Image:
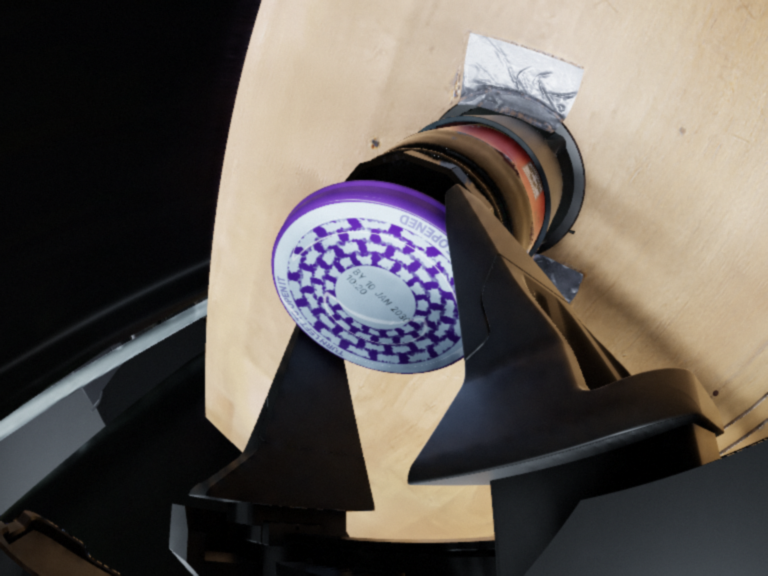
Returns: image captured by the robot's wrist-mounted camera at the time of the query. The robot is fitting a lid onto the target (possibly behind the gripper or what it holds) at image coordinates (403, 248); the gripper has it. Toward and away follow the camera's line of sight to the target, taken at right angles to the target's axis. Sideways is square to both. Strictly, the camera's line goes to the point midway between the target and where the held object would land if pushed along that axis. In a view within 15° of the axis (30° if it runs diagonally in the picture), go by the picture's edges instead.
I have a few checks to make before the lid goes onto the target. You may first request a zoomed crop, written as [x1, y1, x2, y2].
[300, 10, 660, 370]
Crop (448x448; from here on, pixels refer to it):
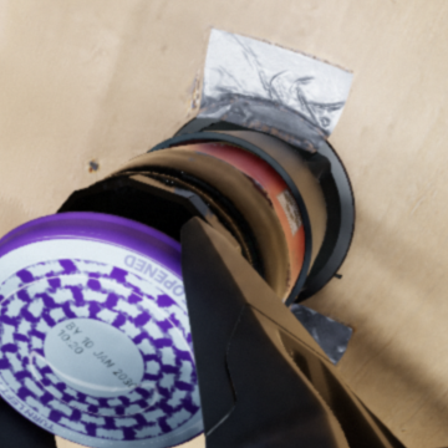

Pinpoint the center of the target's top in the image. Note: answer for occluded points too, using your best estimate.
[129, 296]

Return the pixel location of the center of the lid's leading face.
[101, 341]

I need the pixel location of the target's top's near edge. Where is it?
[217, 226]

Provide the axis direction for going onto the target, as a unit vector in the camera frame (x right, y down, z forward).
[0.49, -0.41, 0.77]

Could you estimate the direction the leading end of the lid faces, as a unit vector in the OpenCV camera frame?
[0.28, -0.63, 0.73]

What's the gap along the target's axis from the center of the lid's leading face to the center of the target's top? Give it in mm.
15 mm

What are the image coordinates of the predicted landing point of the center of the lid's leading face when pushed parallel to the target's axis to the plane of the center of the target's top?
[128, 319]

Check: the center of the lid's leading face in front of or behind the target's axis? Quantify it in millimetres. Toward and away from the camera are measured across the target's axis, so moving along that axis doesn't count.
behind, 5 mm

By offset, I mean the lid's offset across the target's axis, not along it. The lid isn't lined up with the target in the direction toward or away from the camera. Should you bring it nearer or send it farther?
Nearer

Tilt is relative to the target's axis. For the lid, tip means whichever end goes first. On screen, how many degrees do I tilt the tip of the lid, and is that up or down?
18°, down

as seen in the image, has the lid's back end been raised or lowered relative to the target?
it's been lowered.

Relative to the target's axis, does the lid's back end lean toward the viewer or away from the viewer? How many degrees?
0°

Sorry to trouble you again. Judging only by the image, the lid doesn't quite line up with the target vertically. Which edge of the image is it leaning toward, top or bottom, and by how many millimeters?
Bottom, 5 mm

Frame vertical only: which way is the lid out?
Toward the bottom
